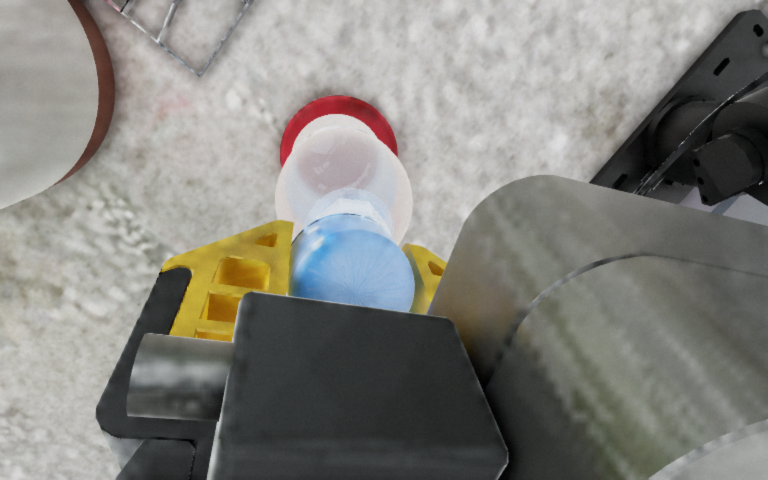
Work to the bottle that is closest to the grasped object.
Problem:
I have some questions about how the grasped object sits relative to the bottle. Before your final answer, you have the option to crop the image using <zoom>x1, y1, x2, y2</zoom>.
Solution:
<zoom>260, 180, 460, 380</zoom>
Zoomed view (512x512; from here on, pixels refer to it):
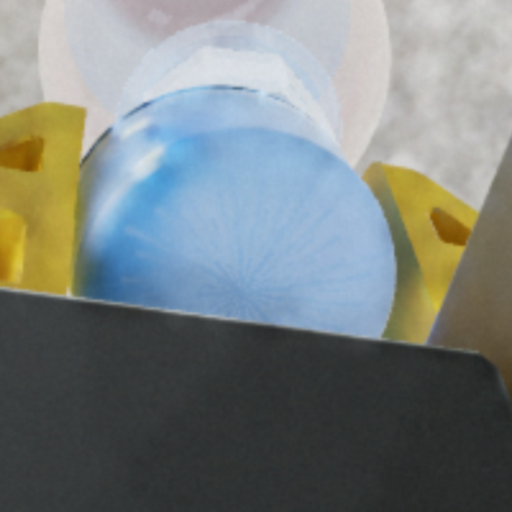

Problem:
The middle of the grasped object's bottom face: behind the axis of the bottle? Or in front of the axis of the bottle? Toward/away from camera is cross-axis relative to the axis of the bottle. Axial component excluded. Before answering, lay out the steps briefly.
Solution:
Leading end at (212, 229), bottle at (236, 174)
Gap along the axis ≈ 23.6 mm
Pushed straight on, it lands at (205, 162)
Its miss has a component of 15.8 px toward the viewer
Scale that way ≈ 7.53 px/mm
Offset = 15.8 / 7.53 = 2.1 mm
=> in front

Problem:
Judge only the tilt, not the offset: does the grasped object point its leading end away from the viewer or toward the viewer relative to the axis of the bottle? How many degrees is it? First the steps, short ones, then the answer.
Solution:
If it were straight, the grasped object would be seen about 21° from end-on
It's seen about 20° from end-on
Its tail end leans 21 - 20 = 1° toward the viewer, so its leading end points away from the viewer
=> away, 1°

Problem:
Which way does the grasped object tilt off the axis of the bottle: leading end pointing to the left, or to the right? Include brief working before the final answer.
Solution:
Leading end at (212, 229)
10 mm back along its center line: (226, 260)
If it were straight, that would be at (215, 264)
The difference has a component of 11.6 px to the right
At about 10.01 px/mm, that's 11.6 / 10.01 = 1.2 mm
Its tail end leans asin(1.2 / 10) = 7° that way, so its leading end points to the left
=> left
